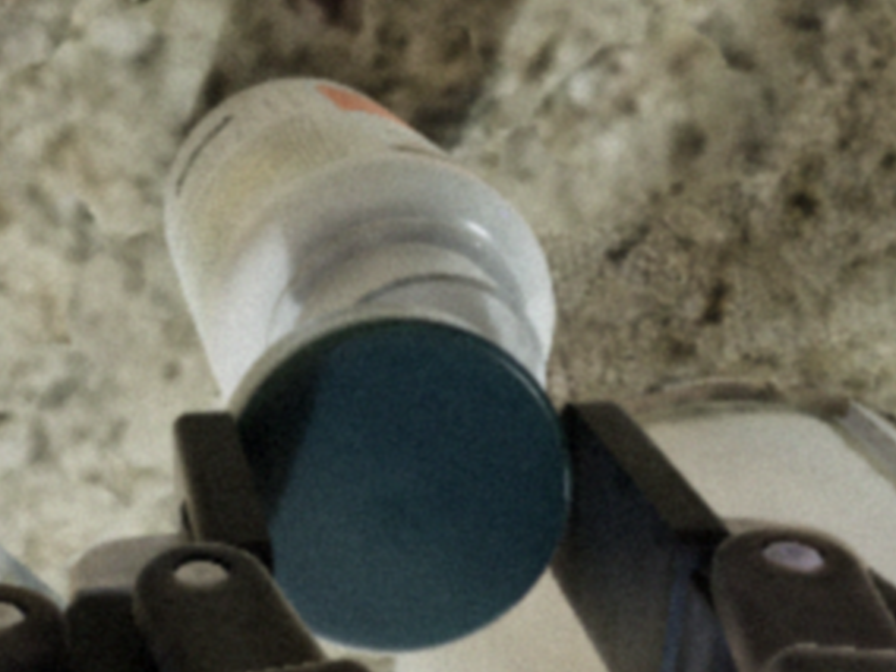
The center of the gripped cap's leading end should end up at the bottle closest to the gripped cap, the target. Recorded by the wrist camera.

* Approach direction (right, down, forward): [-0.05, -0.37, 0.93]
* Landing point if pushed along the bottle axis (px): (352, 419)
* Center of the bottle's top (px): (426, 388)
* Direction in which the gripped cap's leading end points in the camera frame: [0.03, -0.22, 0.97]
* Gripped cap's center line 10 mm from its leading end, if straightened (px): (398, 498)
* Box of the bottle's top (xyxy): [306, 272, 546, 497]
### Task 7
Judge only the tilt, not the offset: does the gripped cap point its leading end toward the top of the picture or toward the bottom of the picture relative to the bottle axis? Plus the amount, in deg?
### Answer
Down, 8.8 degrees
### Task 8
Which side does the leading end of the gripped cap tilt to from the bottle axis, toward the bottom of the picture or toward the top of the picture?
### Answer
Down
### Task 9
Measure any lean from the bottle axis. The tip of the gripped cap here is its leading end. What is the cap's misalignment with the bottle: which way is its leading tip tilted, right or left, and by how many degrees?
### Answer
Right, 4.5 degrees
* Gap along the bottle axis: 14.5 mm
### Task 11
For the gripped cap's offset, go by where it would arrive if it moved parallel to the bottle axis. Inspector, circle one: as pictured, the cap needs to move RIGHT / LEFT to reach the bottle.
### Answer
Right
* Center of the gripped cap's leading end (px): (378, 463)
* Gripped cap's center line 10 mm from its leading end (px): (392, 486)
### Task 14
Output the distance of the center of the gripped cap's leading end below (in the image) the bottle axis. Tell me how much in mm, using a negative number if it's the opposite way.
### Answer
+4.2
